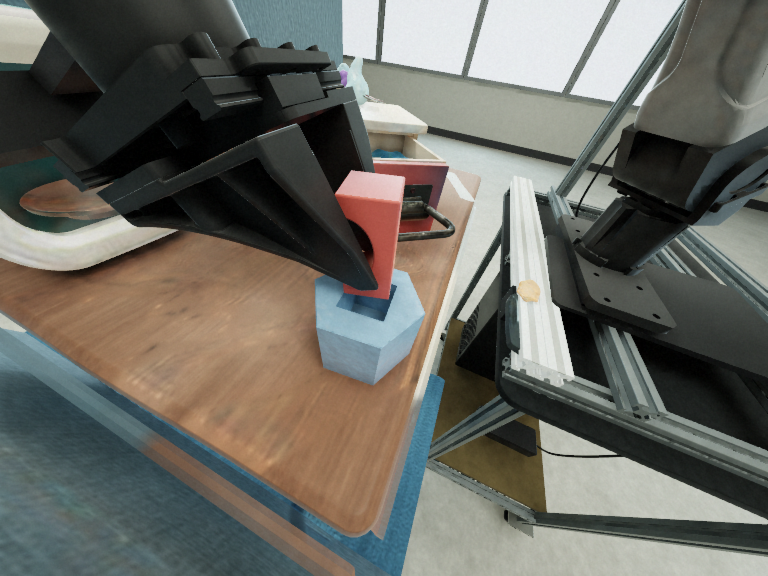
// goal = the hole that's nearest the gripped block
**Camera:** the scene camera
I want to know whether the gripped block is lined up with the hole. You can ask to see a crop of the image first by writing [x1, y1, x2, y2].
[260, 150, 470, 360]
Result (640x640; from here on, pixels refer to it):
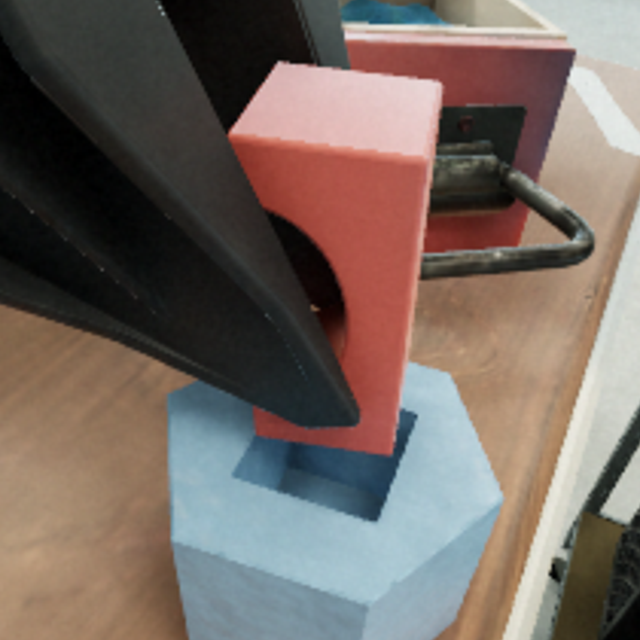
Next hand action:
Tilt the gripped block's top 3 deg right, pivoting on its bottom. Roll it 9 deg clockwise, as seen from its top. Move the gripped block 8.6 mm toward the camera. Then slide it straight in.
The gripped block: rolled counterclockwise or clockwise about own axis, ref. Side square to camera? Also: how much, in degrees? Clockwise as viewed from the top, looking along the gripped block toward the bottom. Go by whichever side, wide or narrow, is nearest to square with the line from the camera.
9 deg clockwise
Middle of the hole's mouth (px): (330, 443)
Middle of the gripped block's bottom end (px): (336, 397)
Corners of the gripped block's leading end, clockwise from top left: (288, 345), (407, 362), (391, 458), (254, 437)
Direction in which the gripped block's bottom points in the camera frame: [-0.06, 0.69, 0.72]
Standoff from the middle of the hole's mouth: 4.9 mm
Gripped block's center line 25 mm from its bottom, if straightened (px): (345, 301)
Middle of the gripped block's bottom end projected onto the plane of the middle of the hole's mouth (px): (334, 413)
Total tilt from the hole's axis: 3 deg
